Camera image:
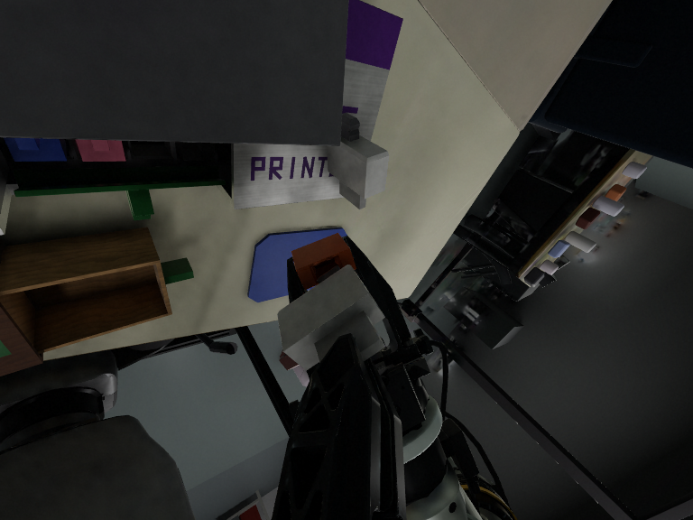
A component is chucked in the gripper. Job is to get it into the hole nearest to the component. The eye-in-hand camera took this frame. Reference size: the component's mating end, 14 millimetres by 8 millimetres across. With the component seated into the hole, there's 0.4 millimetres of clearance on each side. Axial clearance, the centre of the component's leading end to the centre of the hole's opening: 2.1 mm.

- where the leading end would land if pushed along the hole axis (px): (328, 272)
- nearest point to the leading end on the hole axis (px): (328, 271)
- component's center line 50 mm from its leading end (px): (360, 336)
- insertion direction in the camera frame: [-0.25, -0.39, 0.89]
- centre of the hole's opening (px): (327, 269)
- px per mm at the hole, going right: 1.8
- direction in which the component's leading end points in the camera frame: [-0.30, -0.47, 0.83]

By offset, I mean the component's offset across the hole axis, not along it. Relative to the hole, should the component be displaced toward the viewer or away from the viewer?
Toward the viewer
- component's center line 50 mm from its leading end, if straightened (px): (353, 328)

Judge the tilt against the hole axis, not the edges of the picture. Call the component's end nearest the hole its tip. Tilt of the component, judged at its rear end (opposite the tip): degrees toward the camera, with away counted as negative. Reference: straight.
-6.5°

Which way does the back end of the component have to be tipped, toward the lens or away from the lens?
Toward the lens
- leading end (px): (329, 274)

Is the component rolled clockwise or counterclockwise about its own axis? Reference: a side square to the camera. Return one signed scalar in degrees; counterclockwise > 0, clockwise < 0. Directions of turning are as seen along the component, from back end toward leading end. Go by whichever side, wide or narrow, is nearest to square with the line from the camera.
9.7

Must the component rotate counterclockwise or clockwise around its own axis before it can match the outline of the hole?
clockwise

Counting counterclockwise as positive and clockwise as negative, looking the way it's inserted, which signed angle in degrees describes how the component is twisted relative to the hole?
13.7°
